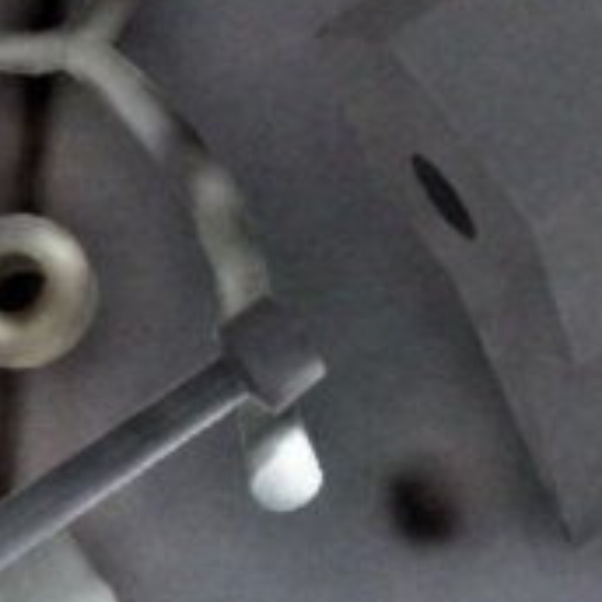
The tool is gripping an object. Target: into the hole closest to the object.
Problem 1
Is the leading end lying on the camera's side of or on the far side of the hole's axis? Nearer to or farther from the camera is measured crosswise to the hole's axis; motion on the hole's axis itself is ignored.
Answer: Camera's side
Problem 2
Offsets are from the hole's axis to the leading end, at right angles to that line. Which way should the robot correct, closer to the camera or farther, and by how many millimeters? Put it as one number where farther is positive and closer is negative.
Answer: +7 mm
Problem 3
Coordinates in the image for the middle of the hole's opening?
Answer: [442, 196]
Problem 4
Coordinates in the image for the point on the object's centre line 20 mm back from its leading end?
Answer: [46, 505]
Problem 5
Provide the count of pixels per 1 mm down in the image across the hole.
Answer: 12.5
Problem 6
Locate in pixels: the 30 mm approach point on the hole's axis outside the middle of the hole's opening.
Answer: [110, 427]
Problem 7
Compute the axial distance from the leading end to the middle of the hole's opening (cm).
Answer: 1.6 cm
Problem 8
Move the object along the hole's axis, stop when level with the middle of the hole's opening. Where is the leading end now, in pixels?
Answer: [476, 204]
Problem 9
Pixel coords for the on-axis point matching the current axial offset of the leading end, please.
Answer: [268, 318]
